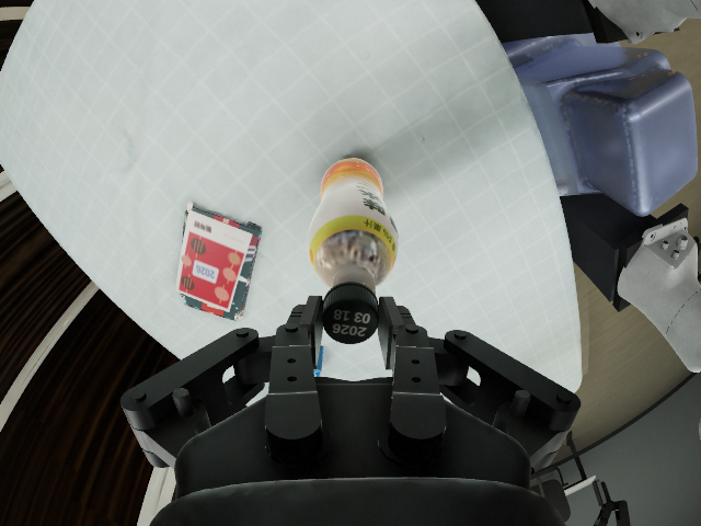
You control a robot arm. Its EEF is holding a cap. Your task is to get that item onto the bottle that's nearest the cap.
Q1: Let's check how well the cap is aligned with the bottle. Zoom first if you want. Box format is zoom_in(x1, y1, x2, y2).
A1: zoom_in(320, 250, 430, 360)
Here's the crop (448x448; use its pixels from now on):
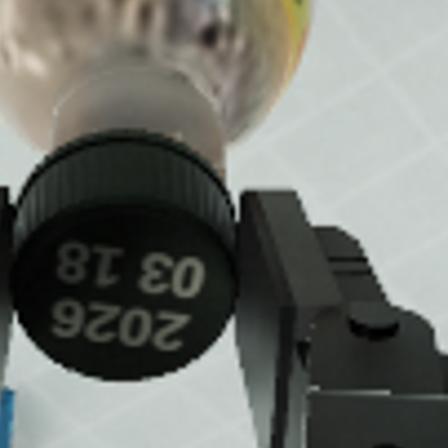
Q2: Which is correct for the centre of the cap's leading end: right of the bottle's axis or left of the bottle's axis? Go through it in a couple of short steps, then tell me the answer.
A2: Leading end at (124, 227), bottle at (138, 201)
Gap along the axis ≈ 5.3 mm
Pushed straight on, it lands at (123, 202)
Its miss has a component of 14.2 px left
Scale that way ≈ 7.21 px/mm
Offset = 14.2 / 7.21 = 2.0 mm
Answer: Left
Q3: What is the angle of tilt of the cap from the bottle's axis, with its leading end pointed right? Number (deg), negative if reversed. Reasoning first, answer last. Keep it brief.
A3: Leading end at (124, 227)
10 mm back along its center line: (124, 268)
If it were straight, that would be at (125, 278)
The difference has a component of 0.3 px left
At about 7.77 px/mm, that's 0.3 / 7.77 = 0.0 mm
Its back end leans asin(0.0 / 10) = 0° that way
Answer: 0
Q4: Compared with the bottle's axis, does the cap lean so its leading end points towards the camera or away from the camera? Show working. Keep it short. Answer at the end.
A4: If it were straight, the cap would be seen about 41° from end-on
It's seen about 32° from end-on
Its back end leans 41 - 32 = 9° towards the camera, so its leading end points away from the camera
Answer: Away
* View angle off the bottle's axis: 40°
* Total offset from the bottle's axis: 2.0 mm
